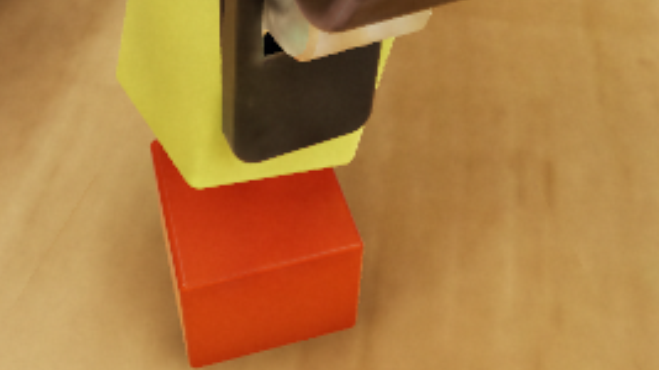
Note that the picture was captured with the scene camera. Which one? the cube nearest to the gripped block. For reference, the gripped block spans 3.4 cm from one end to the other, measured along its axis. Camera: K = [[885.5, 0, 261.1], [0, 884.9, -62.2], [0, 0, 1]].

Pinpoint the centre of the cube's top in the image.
(250, 187)
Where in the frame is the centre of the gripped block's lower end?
(230, 119)
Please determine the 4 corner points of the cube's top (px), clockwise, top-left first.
(147, 138), (308, 102), (365, 243), (179, 291)
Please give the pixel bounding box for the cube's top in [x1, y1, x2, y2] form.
[147, 102, 365, 291]
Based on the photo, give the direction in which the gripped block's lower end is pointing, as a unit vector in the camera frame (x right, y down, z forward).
[-0.20, 0.85, 0.48]
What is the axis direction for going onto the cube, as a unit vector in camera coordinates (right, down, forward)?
[0.02, 0.78, 0.62]
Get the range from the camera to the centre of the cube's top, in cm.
16.8 cm
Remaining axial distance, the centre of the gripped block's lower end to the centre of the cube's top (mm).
22.2 mm
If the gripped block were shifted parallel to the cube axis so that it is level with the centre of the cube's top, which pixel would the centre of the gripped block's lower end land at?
(236, 199)
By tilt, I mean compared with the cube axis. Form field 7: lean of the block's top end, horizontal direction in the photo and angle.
Right, 13.7°
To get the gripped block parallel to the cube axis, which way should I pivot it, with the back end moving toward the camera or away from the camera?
toward
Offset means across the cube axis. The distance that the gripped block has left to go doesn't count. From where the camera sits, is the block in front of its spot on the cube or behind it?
in front
